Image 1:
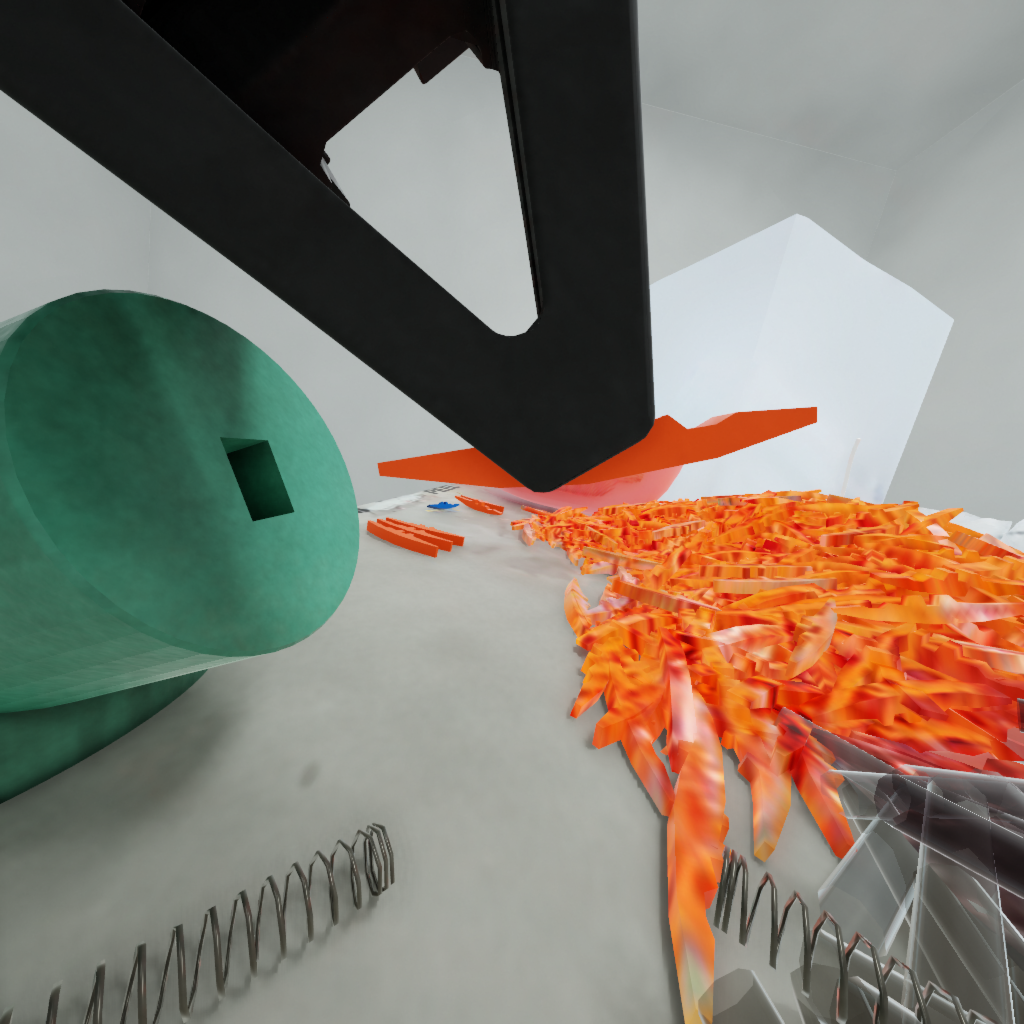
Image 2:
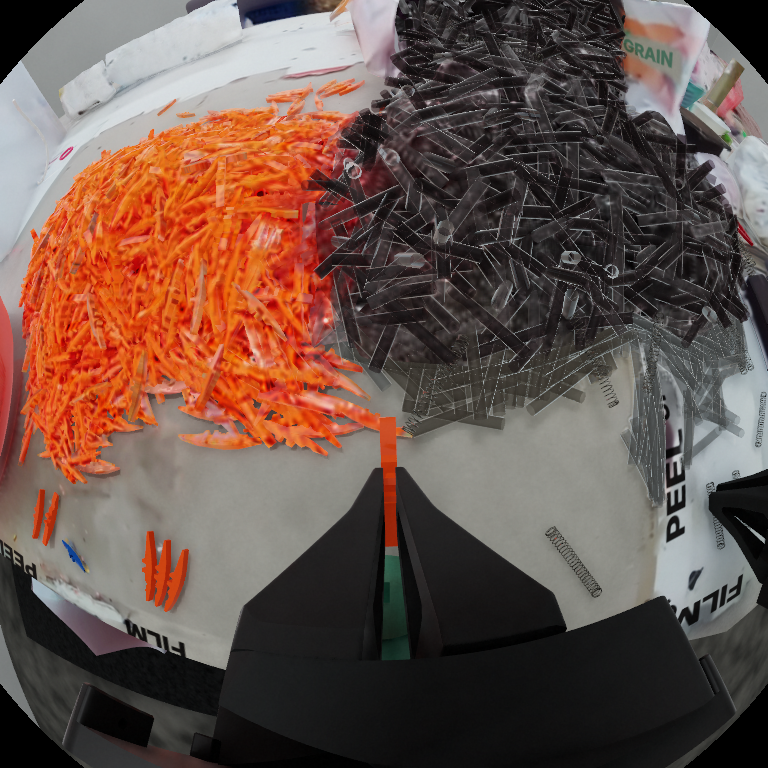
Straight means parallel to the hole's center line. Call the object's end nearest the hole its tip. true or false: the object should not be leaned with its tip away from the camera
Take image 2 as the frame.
false

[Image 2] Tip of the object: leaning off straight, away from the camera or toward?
Toward

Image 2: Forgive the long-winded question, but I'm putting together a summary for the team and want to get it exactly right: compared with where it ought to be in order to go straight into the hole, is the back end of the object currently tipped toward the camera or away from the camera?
Away

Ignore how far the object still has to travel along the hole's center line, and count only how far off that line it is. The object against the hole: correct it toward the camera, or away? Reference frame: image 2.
toward the camera

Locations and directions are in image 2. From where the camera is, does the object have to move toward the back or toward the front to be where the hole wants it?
front

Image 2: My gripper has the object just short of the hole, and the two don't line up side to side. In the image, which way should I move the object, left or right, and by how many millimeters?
Left, 5 mm

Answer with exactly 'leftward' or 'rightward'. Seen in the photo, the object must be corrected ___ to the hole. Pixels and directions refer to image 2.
leftward
